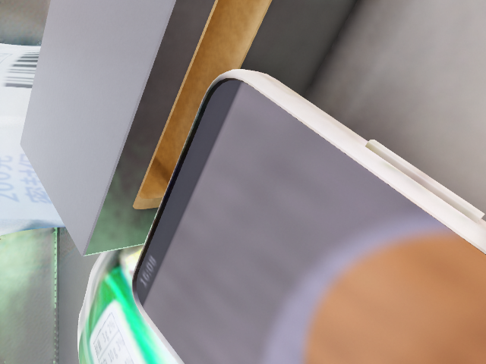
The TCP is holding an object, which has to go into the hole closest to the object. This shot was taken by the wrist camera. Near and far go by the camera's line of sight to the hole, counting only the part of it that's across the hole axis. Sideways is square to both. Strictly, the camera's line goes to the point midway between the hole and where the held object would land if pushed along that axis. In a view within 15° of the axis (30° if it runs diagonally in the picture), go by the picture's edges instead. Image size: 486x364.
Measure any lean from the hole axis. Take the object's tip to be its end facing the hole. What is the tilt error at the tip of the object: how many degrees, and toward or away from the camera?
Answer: 3° toward the camera

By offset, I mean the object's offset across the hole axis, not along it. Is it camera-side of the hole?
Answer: No.

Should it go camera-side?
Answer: Yes.

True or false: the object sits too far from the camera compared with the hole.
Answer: True

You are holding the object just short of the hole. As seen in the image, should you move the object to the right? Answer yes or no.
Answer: Yes

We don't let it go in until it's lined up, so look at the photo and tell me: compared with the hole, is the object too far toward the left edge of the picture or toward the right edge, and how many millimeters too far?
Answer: Toward the left edge, 26.6 mm

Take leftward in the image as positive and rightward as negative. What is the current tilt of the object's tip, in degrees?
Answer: 5°
